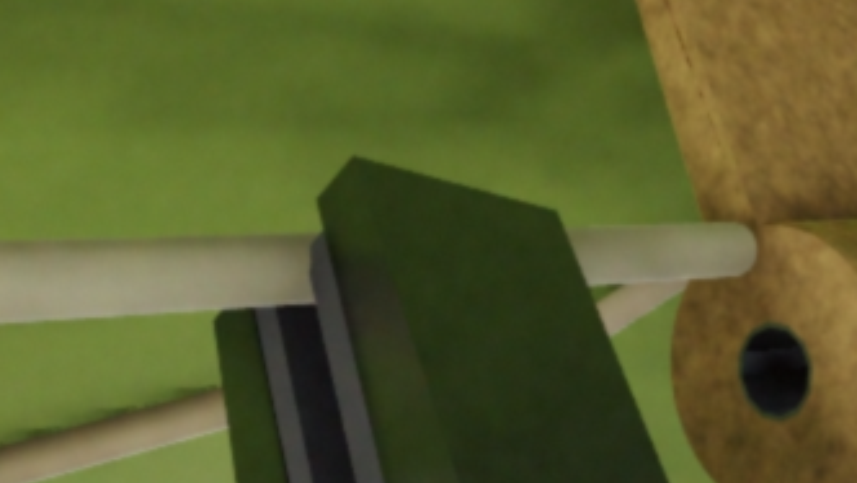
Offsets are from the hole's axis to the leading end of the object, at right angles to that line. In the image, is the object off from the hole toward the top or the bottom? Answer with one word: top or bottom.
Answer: top
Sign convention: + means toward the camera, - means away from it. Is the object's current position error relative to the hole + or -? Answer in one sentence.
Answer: The error is -.
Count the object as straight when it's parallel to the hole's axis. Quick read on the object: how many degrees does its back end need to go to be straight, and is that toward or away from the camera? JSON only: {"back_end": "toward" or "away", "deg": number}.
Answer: {"back_end": "away", "deg": 6}
